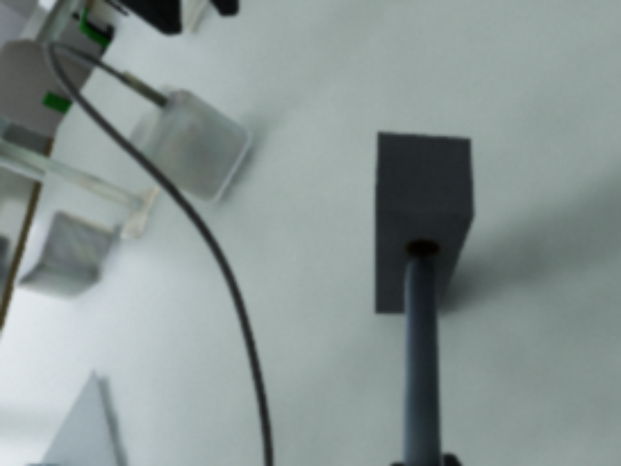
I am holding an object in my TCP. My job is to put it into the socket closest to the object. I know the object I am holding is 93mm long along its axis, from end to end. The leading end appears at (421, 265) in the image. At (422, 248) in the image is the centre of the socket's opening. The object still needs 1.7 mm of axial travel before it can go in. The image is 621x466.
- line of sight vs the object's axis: 49 degrees
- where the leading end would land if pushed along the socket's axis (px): (421, 261)
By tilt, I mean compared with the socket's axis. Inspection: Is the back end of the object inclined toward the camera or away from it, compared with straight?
The back end is inclined 13° toward the camera.
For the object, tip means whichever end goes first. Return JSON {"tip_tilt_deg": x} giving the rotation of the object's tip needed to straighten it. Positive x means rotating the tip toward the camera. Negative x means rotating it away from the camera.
{"tip_tilt_deg": 13}
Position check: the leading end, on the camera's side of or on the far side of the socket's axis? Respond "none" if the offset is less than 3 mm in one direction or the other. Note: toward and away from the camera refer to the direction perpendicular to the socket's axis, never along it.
far side
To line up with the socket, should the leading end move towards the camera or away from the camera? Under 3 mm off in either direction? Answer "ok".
towards
